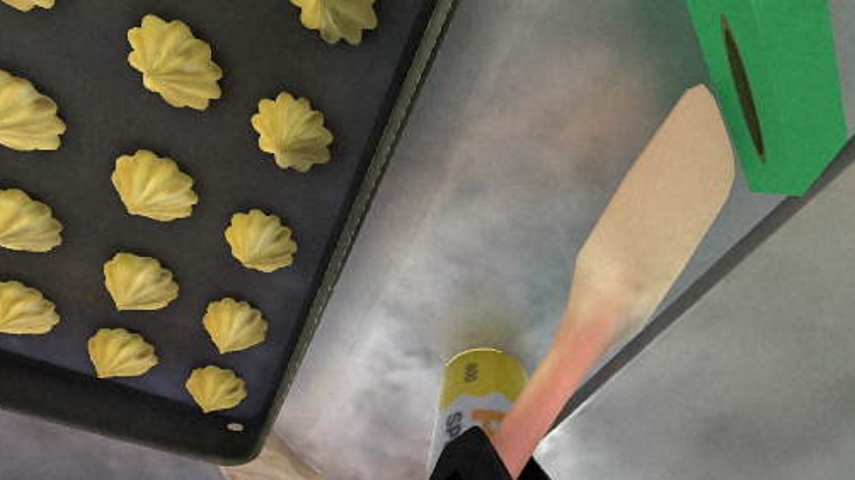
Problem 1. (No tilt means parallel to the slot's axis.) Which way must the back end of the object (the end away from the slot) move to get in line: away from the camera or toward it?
Away from the camera
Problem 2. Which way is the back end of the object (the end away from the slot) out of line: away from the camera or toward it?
Toward it
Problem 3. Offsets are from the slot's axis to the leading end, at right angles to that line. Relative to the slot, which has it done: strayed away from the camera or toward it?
away
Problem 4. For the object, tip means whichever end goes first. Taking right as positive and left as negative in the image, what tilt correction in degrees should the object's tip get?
7°
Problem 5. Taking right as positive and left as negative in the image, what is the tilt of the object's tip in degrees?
-7°
